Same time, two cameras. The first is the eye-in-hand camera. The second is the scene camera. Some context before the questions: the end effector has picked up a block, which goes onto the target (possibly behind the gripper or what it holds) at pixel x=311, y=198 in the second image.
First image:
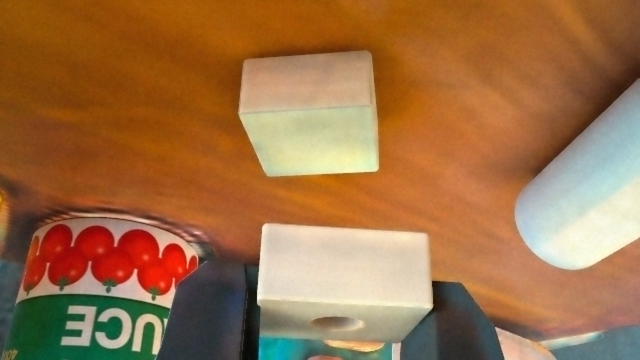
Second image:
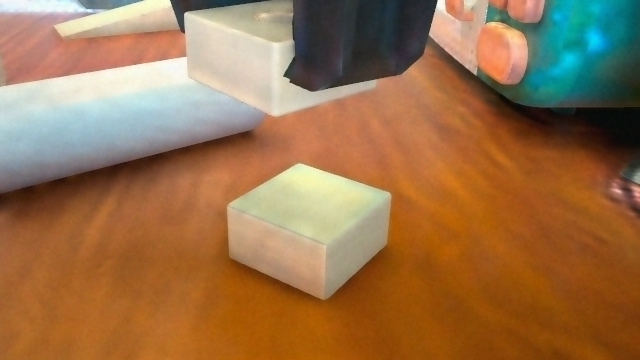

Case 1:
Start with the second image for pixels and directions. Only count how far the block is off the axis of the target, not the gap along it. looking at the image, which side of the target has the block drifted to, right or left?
left
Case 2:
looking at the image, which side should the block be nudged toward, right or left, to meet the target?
right
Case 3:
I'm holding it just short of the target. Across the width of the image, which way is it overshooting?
To the left.
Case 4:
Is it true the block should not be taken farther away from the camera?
Yes
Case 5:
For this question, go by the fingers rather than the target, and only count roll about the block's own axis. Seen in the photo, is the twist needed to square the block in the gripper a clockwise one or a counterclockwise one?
It's a clockwise twist.
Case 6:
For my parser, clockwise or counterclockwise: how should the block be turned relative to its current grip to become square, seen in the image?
clockwise
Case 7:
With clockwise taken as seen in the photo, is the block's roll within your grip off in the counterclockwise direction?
Yes
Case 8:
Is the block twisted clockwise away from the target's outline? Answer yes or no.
Yes
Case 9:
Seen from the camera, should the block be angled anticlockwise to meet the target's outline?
Yes
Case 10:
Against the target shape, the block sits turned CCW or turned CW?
CW
